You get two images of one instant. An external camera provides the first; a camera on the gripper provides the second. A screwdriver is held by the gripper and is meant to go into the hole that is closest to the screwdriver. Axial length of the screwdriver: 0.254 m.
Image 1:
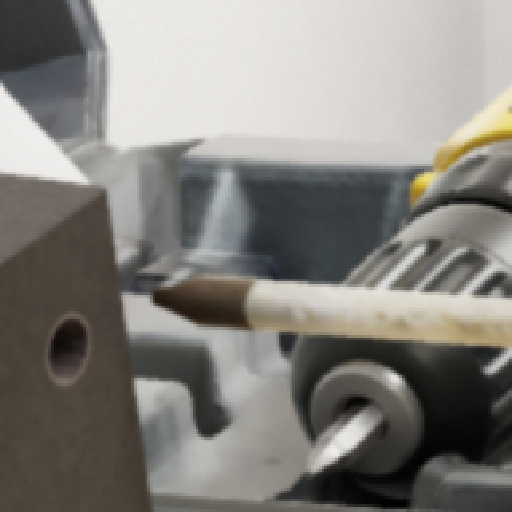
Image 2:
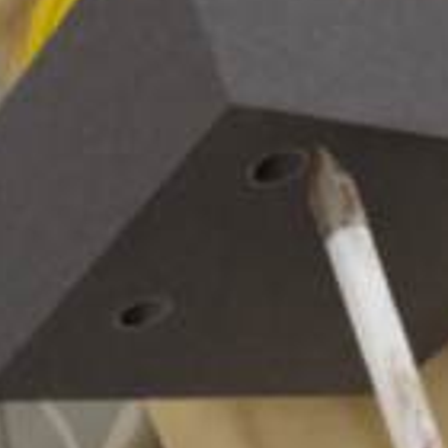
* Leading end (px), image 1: [154, 297]
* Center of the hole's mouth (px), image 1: [68, 348]
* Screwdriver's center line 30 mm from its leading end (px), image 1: [406, 311]
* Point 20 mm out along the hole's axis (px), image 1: [231, 374]
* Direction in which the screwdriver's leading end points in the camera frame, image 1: [-0.85, -0.06, 0.53]
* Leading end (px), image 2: [317, 150]
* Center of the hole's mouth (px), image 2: [278, 167]
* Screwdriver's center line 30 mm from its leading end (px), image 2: [395, 363]
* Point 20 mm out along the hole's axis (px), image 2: [327, 303]
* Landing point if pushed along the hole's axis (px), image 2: [305, 119]
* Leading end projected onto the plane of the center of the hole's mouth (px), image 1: [117, 291]
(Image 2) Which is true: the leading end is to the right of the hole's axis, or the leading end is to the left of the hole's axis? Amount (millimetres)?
Right, 5.1 mm
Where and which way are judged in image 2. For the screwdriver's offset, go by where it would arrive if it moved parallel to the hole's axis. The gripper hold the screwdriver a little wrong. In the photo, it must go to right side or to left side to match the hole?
Left side
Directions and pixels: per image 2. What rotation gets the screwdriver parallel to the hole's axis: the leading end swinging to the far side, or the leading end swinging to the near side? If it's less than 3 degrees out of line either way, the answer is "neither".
Near side
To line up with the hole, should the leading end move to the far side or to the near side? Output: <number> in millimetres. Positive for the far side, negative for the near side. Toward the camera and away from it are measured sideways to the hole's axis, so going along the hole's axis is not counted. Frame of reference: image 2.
8.4
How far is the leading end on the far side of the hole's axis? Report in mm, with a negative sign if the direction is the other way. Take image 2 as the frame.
-8.4
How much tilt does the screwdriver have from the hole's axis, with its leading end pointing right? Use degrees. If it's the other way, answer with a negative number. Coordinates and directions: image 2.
1
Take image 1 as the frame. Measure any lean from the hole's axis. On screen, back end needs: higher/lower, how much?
Lower, 4°
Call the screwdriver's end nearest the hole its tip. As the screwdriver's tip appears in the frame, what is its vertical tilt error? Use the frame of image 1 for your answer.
Tip tilted down
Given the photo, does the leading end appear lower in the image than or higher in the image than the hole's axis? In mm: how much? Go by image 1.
Higher, 6.6 mm
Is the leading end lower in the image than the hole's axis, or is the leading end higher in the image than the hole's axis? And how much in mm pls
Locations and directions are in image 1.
Higher, 6.6 mm
